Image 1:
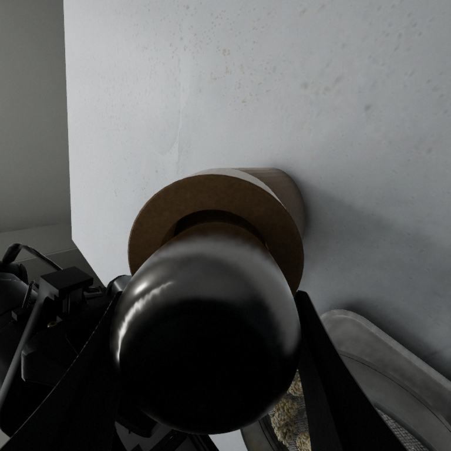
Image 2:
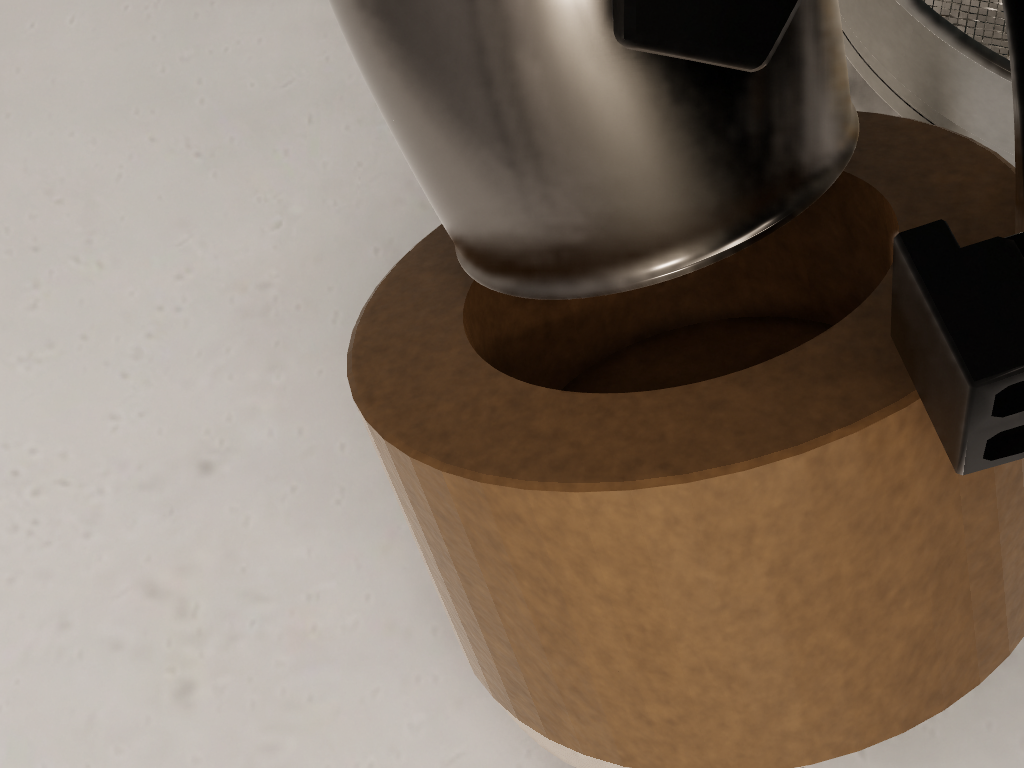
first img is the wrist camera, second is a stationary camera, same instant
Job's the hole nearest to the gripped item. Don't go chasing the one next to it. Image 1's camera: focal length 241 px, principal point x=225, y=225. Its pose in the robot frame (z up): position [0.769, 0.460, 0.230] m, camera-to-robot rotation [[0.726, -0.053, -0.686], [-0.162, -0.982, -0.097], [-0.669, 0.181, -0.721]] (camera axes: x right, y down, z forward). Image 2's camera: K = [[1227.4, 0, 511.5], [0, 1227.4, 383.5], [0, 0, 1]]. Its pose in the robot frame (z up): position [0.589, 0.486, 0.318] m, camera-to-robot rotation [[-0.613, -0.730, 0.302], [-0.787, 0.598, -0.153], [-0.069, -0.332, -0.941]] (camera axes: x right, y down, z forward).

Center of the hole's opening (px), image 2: x=671, y=261
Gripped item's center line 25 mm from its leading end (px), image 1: x=213, y=295
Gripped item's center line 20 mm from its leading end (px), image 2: x=613, y=74
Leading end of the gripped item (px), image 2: x=649, y=181
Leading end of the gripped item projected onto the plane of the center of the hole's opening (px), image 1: x=219, y=265

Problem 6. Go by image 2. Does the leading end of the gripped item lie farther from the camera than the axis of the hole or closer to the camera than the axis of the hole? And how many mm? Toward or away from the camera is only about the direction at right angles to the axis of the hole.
4 mm farther
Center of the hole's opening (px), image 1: x=213, y=264
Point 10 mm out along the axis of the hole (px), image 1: x=212, y=271
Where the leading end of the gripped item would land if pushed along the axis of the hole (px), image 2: x=666, y=251
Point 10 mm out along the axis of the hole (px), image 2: x=659, y=210

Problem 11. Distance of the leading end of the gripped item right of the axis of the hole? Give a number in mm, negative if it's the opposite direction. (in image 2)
0

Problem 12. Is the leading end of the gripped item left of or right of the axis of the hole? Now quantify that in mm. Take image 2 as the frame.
0 mm
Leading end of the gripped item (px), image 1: x=217, y=275

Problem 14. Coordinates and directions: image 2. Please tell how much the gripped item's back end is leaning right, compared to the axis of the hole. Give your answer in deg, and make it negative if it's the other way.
-5

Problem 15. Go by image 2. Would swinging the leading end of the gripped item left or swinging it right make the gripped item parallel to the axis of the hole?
Left
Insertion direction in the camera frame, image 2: [0.27, 0.80, 0.53]
